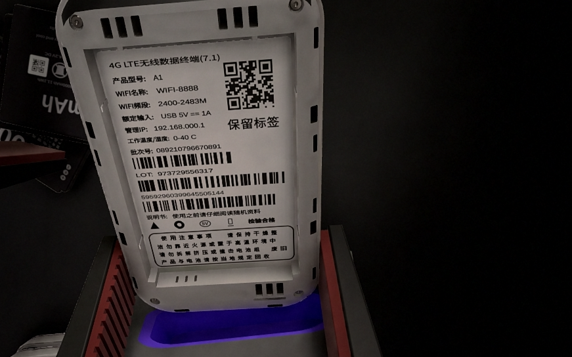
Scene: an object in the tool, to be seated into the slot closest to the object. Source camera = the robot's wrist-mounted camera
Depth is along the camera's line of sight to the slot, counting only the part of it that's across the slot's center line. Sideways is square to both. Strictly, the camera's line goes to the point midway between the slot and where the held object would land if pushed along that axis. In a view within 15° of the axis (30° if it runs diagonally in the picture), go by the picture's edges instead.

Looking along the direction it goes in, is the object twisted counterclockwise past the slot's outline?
Yes.

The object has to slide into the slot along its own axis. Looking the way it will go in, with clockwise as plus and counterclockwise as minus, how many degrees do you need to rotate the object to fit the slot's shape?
+3°

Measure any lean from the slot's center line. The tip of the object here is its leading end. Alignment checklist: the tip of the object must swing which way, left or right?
right

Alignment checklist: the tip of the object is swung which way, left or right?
left

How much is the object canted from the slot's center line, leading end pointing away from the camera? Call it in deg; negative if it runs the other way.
-1

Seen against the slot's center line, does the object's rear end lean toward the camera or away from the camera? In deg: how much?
away, 1°

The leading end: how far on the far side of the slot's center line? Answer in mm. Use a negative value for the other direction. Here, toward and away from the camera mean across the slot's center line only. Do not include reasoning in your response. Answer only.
5.0

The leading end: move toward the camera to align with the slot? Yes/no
yes

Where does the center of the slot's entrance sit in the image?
[235, 318]

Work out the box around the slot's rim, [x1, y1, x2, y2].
[150, 293, 326, 344]

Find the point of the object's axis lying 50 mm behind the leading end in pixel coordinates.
[213, 184]

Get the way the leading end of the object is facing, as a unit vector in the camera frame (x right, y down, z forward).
[0.08, 0.80, 0.59]

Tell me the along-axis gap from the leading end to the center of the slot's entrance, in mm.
4.0 mm

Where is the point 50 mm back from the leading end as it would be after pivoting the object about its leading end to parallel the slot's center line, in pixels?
[184, 196]

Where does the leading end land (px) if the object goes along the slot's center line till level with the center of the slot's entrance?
[232, 307]
